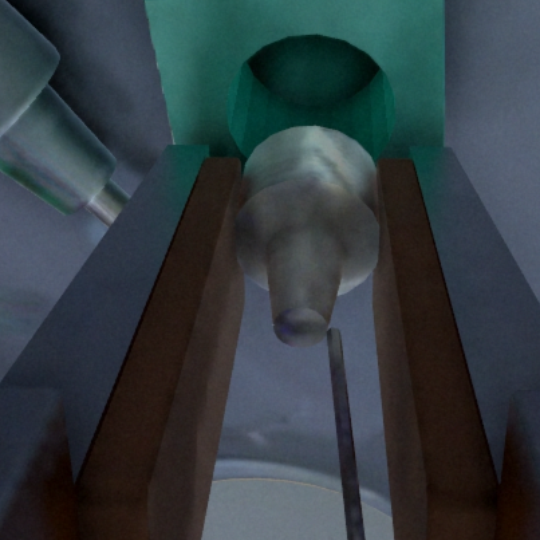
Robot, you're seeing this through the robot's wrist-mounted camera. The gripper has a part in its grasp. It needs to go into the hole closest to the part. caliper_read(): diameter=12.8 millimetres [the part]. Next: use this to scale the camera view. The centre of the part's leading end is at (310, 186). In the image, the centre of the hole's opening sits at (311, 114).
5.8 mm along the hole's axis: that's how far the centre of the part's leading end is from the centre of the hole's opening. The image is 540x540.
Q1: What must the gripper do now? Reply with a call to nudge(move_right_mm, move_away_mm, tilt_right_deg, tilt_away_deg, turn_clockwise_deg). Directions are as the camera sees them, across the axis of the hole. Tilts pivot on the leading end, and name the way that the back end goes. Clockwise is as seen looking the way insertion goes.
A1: nudge(-0.3, -4.5, 1, 0, 0)

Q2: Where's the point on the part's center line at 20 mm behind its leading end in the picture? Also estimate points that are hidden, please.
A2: (300, 329)

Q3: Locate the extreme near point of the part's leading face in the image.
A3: (313, 125)

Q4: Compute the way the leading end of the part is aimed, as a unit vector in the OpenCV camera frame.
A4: [0.03, -0.59, 0.80]

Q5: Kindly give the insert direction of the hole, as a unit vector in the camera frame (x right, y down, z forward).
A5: [0.02, -0.60, 0.80]

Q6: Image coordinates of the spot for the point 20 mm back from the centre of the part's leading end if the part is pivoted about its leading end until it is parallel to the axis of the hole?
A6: (304, 330)

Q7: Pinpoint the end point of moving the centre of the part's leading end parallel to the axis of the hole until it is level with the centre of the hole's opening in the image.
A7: (312, 154)

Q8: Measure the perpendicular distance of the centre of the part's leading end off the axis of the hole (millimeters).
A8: 4
